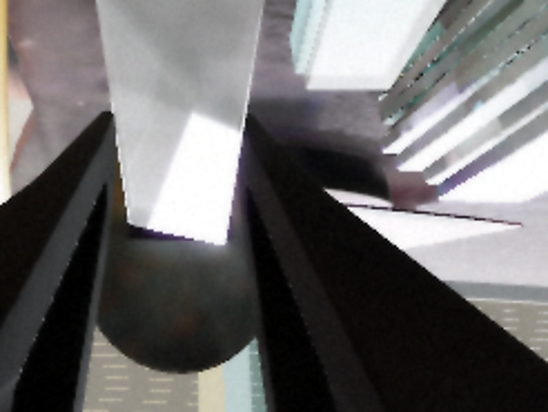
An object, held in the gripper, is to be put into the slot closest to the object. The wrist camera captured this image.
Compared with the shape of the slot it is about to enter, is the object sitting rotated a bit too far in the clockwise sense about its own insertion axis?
Yes
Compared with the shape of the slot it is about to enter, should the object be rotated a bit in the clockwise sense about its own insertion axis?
No
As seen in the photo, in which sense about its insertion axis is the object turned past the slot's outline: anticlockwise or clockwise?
clockwise
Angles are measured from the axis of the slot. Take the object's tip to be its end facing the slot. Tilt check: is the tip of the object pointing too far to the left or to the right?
left
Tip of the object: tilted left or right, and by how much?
Left by 4.6°
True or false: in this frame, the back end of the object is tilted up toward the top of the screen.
True
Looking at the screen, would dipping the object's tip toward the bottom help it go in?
No
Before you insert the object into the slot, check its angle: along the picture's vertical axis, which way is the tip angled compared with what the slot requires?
Down
